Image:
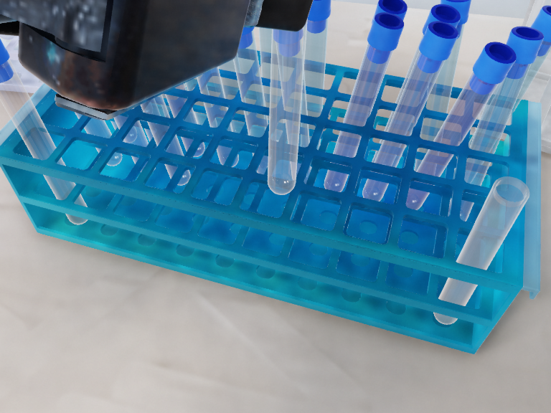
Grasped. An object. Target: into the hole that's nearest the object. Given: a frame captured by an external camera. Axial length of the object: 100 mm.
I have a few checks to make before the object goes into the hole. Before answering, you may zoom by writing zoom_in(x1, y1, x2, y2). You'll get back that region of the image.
zoom_in(200, 120, 350, 270)
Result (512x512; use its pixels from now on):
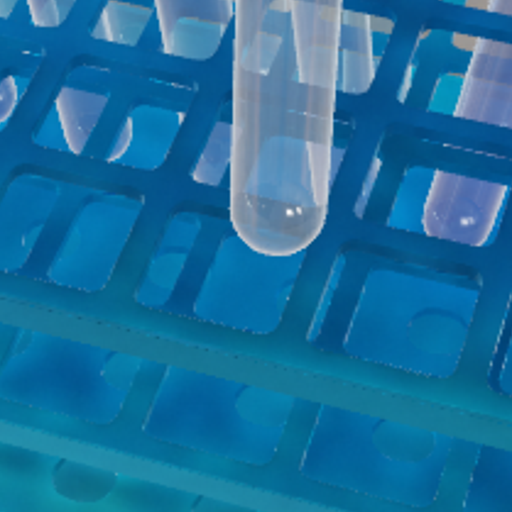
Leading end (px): [276, 245]
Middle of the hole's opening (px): [223, 264]
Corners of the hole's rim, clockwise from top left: [176, 197], [315, 229], [272, 336], [128, 301]
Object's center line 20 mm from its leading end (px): [282, 111]
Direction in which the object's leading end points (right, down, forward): [-0.03, 0.76, 0.64]
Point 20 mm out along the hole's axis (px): [219, 157]
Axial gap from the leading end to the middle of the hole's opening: 5.9 mm
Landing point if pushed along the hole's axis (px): [276, 275]

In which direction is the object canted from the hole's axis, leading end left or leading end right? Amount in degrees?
3° left

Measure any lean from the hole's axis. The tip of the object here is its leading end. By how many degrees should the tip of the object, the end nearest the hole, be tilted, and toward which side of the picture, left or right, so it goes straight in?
3° to the right

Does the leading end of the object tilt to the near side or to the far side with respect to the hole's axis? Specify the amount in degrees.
11° to the near side

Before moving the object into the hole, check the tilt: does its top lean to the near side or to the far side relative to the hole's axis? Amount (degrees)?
11° to the far side

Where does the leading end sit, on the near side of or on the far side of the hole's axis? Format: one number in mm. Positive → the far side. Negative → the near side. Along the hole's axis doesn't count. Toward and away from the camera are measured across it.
-1.9

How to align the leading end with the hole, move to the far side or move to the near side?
Far side
